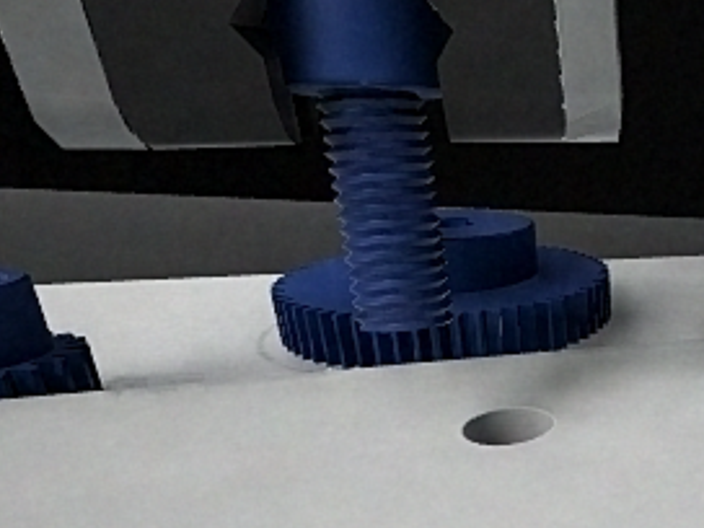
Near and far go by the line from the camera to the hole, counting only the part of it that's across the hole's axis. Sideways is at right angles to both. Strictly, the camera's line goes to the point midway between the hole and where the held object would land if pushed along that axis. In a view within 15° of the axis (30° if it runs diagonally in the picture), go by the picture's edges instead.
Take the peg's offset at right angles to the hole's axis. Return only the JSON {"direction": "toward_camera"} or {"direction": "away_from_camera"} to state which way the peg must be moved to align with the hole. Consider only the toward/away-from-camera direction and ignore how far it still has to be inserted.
{"direction": "away_from_camera"}
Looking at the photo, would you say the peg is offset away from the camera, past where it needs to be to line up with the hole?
No
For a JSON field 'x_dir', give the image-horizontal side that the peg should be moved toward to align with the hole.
right
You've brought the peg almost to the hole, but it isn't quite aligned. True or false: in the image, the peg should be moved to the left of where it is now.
False
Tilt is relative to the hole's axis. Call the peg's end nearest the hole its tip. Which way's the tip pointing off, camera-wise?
Toward the camera.
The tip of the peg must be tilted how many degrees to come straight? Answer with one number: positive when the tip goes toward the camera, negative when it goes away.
-7.4°
